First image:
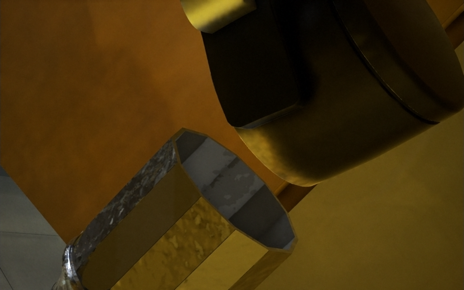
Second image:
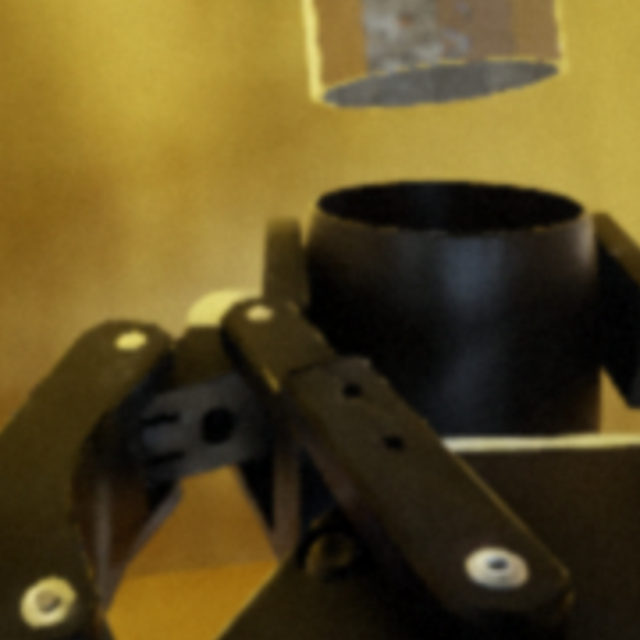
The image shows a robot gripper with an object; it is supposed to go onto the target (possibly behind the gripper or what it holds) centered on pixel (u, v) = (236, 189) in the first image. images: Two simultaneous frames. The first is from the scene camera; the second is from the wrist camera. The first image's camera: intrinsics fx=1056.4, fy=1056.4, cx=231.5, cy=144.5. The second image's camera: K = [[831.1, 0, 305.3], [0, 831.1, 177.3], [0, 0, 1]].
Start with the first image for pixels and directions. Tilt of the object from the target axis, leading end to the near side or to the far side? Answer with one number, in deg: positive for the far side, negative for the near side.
+9
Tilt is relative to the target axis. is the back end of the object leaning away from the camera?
no
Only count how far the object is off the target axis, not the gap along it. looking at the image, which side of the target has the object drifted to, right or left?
left
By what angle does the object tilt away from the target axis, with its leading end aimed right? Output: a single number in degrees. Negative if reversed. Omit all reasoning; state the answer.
-12
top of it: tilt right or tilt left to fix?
left
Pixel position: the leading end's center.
(266, 111)
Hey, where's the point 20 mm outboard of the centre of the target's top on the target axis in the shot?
(282, 143)
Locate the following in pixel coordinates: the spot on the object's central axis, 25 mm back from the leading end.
(334, 66)
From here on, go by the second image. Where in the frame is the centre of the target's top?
(437, 87)
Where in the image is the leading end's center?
(446, 201)
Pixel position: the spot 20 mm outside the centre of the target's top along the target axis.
(447, 186)
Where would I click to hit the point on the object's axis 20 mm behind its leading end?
(444, 304)
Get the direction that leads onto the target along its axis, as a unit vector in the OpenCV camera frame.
[-0.09, -0.99, 0.07]
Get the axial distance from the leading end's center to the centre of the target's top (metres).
0.0232 m
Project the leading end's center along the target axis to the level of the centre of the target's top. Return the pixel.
(433, 78)
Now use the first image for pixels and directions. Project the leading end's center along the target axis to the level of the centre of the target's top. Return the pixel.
(214, 165)
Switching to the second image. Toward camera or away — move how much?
9.9 mm away from the camera.
